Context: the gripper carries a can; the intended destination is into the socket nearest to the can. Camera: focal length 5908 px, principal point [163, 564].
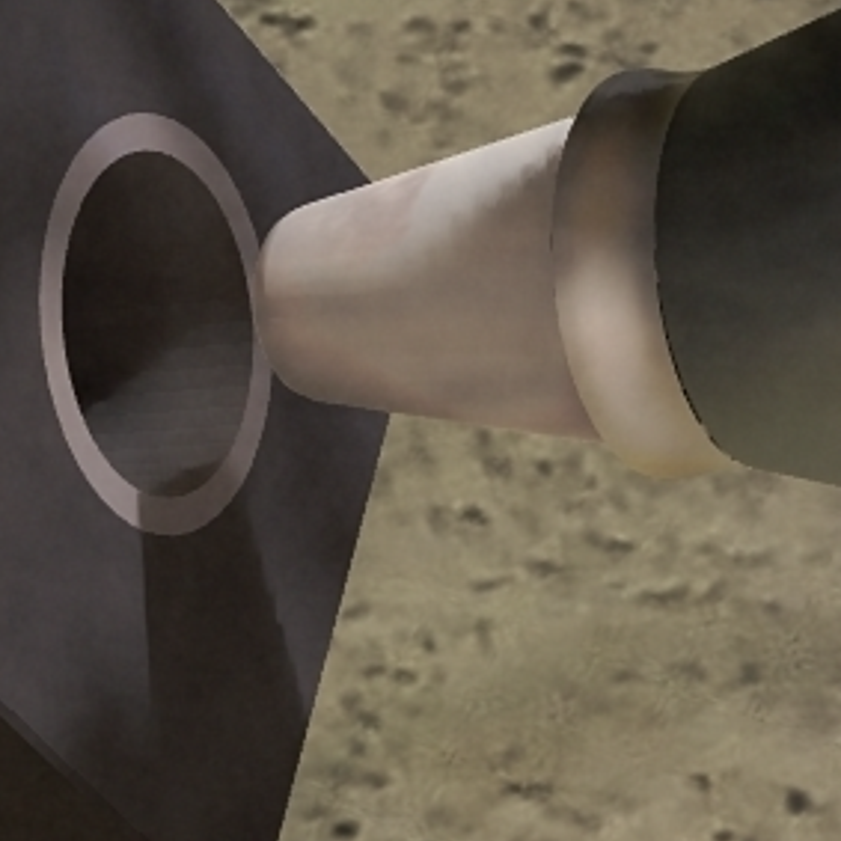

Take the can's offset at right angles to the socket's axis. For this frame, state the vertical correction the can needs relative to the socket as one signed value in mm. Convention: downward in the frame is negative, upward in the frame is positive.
-1 mm
